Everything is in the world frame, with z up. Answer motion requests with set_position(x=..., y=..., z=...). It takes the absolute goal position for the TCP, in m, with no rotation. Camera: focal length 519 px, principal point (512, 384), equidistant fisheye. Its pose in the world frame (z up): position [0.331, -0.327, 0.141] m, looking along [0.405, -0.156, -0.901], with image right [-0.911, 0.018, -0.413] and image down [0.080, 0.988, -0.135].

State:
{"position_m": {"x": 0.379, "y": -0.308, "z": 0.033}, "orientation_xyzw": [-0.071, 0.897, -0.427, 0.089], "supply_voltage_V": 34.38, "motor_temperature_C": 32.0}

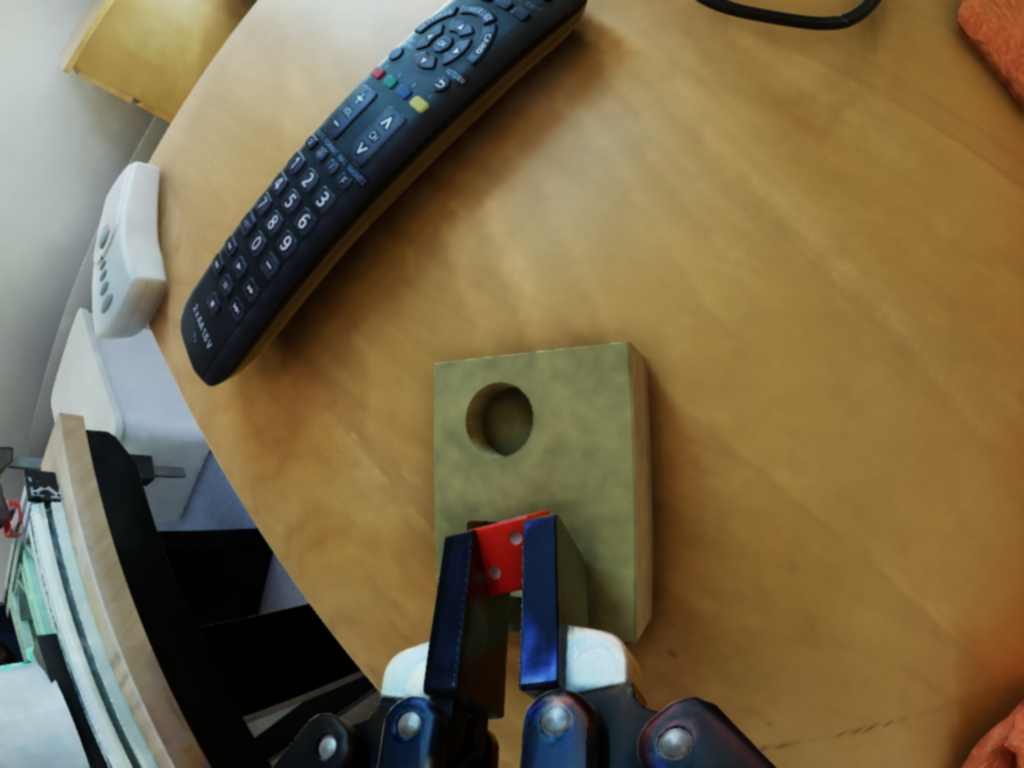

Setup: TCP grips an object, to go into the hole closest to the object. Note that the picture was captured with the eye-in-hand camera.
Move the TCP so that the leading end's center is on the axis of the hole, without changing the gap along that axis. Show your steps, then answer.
Now at {"x": 0.379, "y": -0.308, "z": 0.033}
Move by {"x": 0.008, "y": 0.004, "z": 0.000}
x: 0.379 + 0.008 = 0.387
y: -0.308 + 0.004 = -0.304
z: 0.033 + 0.000 = 0.033
=> set_position(x=0.387, y=-0.304, z=0.033)
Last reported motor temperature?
32.0 C
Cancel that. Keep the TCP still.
set_position(x=0.379, y=-0.308, z=0.033)
